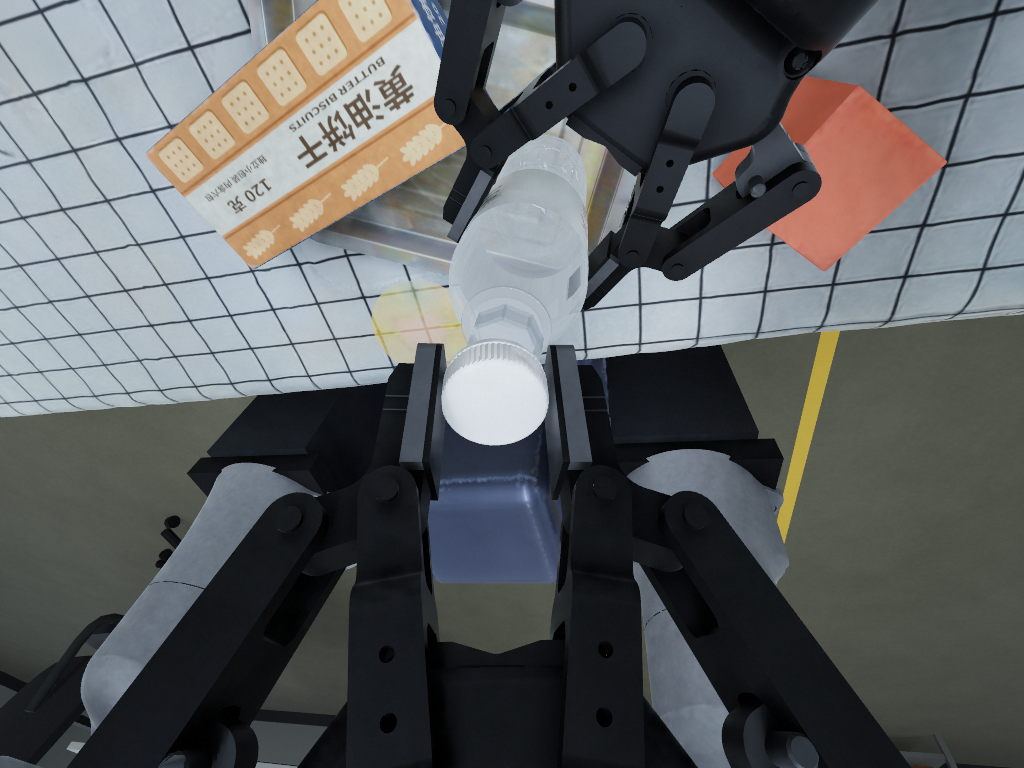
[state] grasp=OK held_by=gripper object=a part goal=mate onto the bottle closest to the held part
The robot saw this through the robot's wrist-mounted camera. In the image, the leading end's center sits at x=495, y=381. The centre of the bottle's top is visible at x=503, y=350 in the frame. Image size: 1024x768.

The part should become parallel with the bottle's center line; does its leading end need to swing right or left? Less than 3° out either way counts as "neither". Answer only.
Right

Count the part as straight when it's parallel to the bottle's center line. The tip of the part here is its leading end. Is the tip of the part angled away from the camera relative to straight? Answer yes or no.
yes

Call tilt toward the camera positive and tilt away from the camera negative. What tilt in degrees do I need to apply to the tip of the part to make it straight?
+5.5°
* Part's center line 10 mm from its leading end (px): x=495, y=402
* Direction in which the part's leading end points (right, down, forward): [-0.03, -0.56, 0.83]
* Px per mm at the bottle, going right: 3.1
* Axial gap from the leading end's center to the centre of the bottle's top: 15.9 mm
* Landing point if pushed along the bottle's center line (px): x=502, y=351
